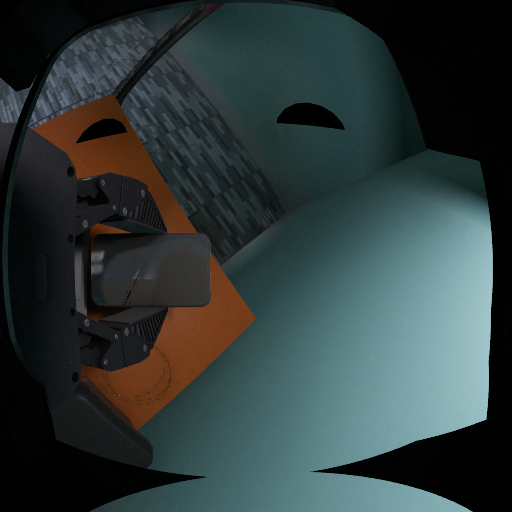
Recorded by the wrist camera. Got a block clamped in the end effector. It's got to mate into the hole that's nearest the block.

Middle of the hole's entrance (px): (76,264)
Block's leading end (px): (94,269)
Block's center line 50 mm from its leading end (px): (146,270)
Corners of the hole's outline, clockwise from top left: (74,225), (84,232), (80,300), (69,300)
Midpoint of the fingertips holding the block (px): (154,270)
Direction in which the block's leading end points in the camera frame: [-0.97, 0.00, -0.26]
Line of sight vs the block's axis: 65.8 degrees
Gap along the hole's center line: 21.1 mm
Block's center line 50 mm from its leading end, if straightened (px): (146,270)
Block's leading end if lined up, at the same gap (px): (95,264)
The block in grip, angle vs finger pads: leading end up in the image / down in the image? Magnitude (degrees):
Up, 0.1 degrees
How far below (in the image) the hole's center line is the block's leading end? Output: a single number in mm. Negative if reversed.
4.7
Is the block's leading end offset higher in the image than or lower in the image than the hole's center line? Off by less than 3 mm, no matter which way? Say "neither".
Lower
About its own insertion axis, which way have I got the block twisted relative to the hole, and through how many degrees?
Counterclockwise, through 7.3 degrees.
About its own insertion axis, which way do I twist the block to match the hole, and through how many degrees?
Clockwise, through 7.3 degrees.
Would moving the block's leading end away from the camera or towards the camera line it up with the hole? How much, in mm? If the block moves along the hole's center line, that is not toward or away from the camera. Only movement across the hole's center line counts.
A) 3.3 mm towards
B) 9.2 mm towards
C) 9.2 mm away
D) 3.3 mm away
D
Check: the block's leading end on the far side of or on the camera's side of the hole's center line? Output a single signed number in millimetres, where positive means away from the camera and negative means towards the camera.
-3.3
